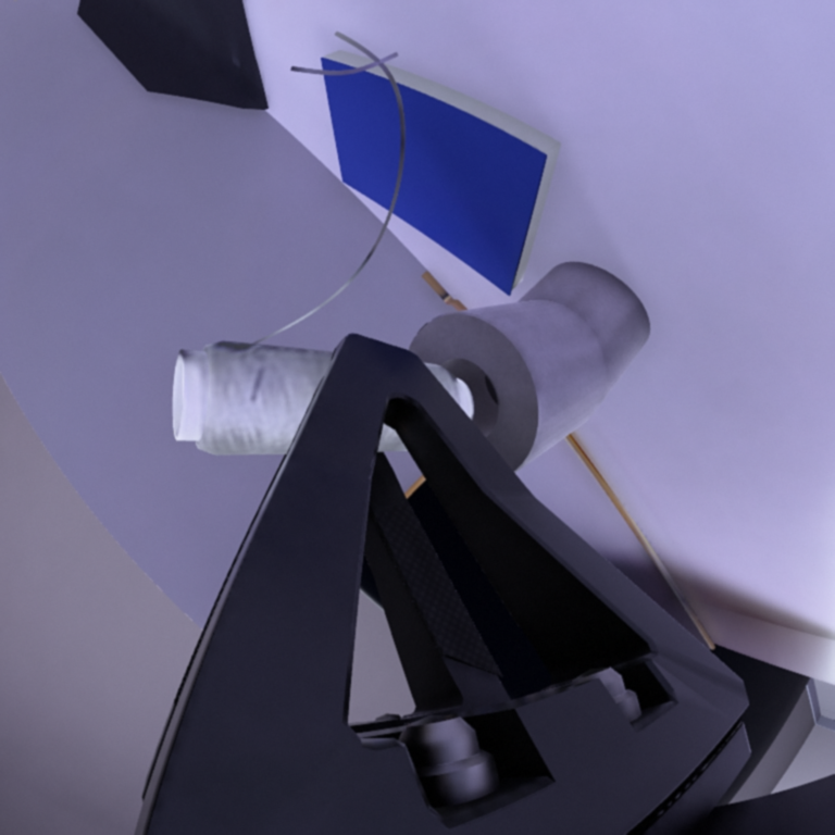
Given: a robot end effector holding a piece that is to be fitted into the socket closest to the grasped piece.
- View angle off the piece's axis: 47°
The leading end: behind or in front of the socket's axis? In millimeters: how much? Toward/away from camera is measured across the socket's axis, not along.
In front, 0.1 mm
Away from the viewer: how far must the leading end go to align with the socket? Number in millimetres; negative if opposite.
0.1
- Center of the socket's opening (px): (462, 400)
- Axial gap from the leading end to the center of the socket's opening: 4.8 mm
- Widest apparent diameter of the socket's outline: 86 px
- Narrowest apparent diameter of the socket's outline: 63 px
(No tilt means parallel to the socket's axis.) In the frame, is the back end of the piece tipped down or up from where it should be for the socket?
up
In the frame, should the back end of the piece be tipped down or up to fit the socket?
down
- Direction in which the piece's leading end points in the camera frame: [0.78, 0.03, 0.62]
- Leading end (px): (451, 409)
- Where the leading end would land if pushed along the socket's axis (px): (464, 403)
